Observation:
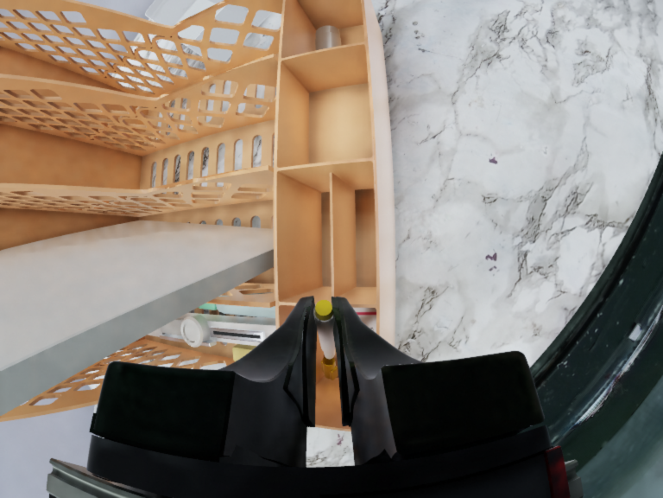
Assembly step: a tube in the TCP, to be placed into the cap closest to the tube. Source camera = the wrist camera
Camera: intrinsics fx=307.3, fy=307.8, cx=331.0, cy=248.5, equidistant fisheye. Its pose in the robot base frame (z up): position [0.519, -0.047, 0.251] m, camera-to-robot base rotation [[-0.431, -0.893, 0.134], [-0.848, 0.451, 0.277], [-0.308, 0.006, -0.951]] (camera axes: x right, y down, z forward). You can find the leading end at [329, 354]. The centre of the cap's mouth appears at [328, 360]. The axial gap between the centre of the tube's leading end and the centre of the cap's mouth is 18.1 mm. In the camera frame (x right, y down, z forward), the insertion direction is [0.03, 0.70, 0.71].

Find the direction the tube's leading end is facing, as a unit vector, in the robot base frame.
[-0.35, 0.45, -0.82]
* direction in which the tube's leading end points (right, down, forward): [0.02, 0.51, 0.86]

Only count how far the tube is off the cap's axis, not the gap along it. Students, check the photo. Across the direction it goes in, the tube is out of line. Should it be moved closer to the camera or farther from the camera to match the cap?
Farther
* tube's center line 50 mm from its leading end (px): [327, 336]

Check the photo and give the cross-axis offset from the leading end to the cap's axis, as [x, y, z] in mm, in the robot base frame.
[2.7, 0.7, -1.6]

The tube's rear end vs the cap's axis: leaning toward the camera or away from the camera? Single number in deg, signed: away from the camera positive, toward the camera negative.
-14

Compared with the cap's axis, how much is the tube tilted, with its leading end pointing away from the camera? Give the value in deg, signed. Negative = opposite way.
14

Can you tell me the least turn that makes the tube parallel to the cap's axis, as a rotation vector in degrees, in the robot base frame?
[5, 12, 4]
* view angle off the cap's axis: 24°
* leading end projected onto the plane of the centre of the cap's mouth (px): [330, 363]
